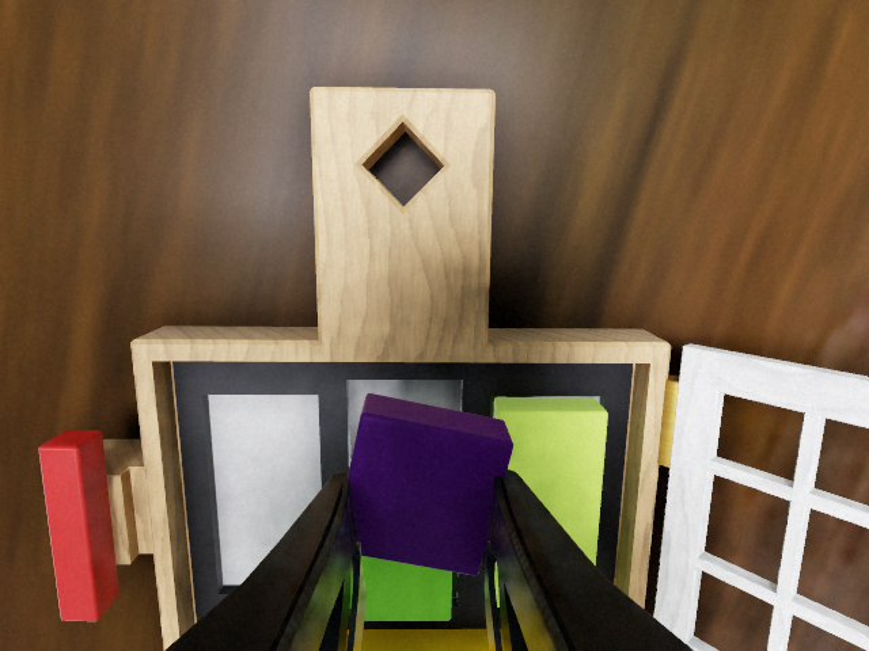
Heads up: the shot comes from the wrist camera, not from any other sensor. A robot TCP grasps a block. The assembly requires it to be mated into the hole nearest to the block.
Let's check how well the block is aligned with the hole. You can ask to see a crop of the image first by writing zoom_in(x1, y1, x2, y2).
zoom_in(300, 240, 620, 560)
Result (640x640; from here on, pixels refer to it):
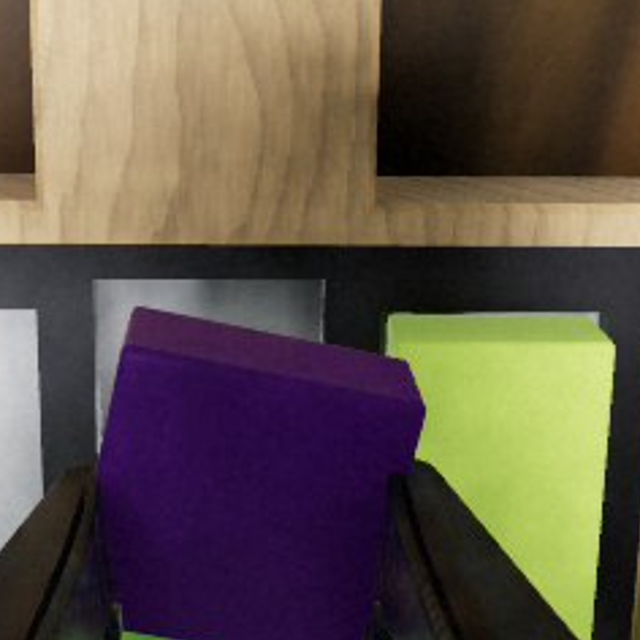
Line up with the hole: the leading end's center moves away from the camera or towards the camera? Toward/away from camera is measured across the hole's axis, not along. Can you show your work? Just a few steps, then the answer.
Leading end at (242, 457), hole at (209, 387)
Gap along the axis ≈ 34.4 mm
Pushed straight in, it lands at (244, 334)
Its miss has a component of 55.3 px towards the camera
Scale that way ≈ 7.24 px/mm
Offset = 55.3 / 7.24 = 7.6 mm
=> away
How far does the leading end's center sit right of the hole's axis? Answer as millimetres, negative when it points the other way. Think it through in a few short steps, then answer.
Leading end at (242, 457), hole at (209, 387)
Gap along the axis ≈ 34.4 mm
Pushed straight in, it lands at (244, 334)
Its miss has a component of 32.3 px right
Scale that way ≈ 7.68 px/mm
Offset = 32.3 / 7.68 = 4.2 mm
=> 4.2
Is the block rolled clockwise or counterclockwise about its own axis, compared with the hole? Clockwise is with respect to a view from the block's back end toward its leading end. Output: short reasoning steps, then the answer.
Across its leading end, its midline runs from (106, 431) to (376, 483)
Matched to the hole, that would run from (103, 458) to (380, 457)
So it's rolled about 12° clockwise
=> clockwise
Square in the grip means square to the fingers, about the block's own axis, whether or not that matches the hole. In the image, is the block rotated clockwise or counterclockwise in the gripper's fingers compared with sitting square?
clockwise
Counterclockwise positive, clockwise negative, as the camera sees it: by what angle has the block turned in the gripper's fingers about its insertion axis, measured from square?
-13°
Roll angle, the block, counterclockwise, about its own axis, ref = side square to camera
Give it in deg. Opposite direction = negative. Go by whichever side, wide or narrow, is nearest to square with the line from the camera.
-13
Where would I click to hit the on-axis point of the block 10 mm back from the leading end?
(243, 511)
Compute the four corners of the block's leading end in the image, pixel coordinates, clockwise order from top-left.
(133, 302), (410, 358), (344, 602), (80, 554)
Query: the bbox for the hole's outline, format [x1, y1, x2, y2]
[91, 278, 325, 492]
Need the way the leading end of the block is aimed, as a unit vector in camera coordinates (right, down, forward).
[-0.03, -0.22, 0.98]
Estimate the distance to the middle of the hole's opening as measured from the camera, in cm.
14.4 cm
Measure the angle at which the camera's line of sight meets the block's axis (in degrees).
28 deg
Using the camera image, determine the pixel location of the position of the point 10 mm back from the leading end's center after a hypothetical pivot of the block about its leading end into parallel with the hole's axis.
(241, 510)
